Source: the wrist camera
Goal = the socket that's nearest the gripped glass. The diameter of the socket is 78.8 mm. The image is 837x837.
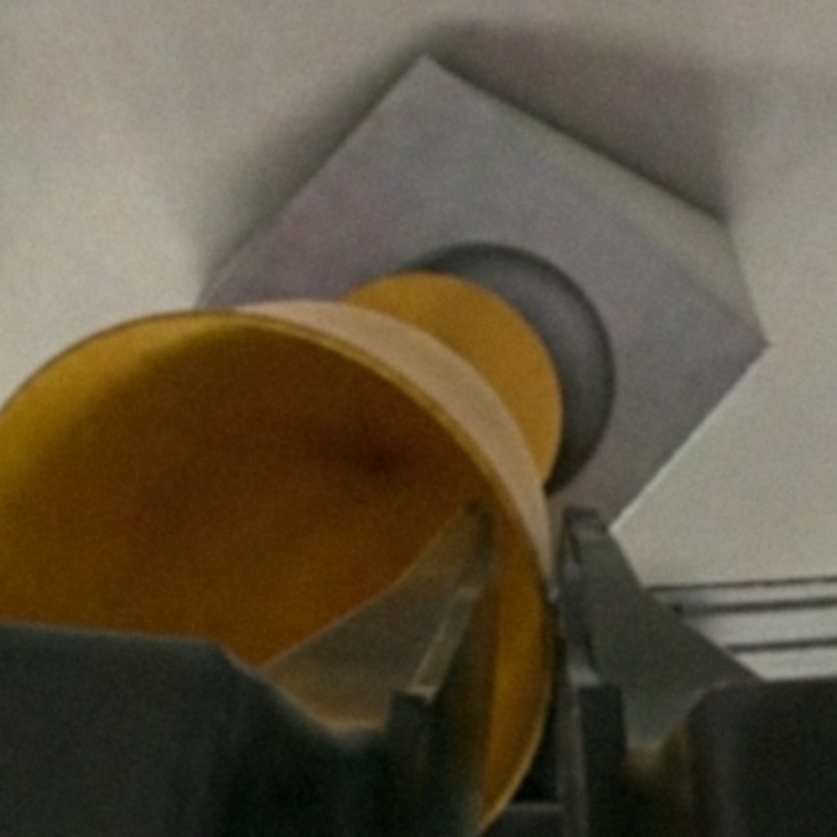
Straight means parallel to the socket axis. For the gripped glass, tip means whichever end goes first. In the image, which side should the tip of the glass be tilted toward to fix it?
Right

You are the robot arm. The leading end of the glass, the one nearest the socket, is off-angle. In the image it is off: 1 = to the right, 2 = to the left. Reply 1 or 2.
2

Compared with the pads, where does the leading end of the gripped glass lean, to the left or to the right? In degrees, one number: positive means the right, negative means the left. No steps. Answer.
2

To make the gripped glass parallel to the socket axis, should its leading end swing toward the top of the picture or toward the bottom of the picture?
down

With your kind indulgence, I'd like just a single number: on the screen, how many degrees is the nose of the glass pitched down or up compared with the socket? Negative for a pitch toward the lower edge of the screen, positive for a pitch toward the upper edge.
+13°

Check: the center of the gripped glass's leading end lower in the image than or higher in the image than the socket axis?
lower
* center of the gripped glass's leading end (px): (421, 413)
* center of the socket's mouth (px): (475, 378)
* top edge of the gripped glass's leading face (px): (418, 273)
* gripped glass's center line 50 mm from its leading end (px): (387, 450)
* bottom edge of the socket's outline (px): (474, 519)
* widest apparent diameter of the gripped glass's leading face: 277 px
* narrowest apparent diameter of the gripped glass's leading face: 268 px
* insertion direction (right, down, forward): [0.11, 0.12, 0.99]
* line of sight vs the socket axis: 11°
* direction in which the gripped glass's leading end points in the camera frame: [0.05, -0.10, 0.99]

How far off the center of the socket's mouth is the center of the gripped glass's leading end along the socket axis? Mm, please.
Unclear from nearly end-on: probably 0 to 31 mm. A look from the side would help.
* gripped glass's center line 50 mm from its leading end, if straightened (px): (372, 402)
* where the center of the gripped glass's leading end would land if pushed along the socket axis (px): (430, 415)
